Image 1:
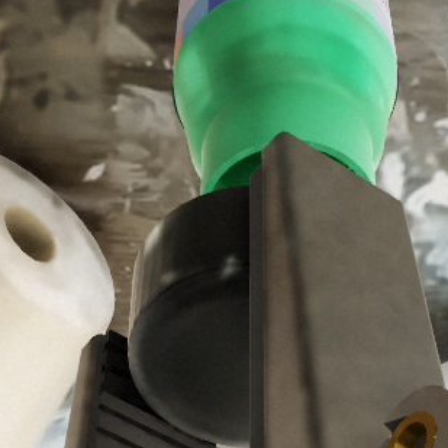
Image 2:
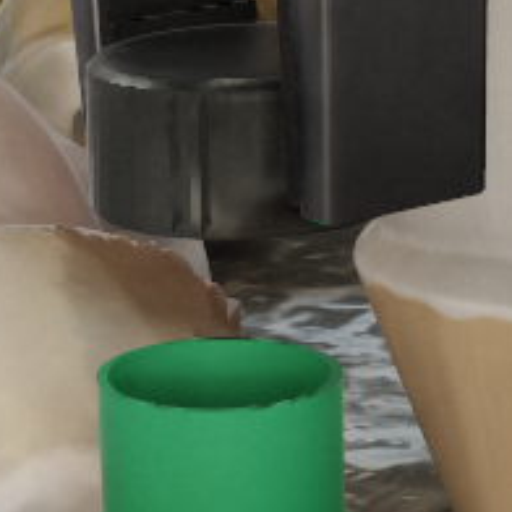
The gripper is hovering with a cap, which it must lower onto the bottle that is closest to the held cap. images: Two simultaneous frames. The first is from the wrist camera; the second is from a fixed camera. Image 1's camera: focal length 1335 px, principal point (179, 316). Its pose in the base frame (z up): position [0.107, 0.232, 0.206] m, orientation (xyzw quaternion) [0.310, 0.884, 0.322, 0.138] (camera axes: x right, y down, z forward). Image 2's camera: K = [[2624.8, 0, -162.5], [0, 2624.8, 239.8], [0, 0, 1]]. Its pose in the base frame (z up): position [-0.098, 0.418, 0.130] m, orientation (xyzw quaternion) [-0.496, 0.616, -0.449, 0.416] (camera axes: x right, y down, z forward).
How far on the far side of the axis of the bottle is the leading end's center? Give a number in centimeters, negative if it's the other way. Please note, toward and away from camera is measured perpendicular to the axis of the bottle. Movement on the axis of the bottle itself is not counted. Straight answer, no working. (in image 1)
-0.2

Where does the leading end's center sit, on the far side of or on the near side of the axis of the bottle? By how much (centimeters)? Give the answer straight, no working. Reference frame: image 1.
near side, 0.2 cm

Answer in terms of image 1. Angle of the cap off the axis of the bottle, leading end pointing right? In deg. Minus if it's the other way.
0
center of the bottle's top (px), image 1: (288, 214)
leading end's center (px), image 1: (255, 283)
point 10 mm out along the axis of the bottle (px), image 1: (289, 254)
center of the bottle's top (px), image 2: (218, 373)
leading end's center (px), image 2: (246, 199)
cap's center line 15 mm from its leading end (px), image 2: (241, 70)
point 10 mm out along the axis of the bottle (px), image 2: (215, 289)
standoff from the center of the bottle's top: 1.9 cm
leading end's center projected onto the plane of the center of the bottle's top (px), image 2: (250, 361)
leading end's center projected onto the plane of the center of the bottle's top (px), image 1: (255, 203)

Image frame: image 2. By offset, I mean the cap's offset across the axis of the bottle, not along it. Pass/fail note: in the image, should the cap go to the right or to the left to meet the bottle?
To the left
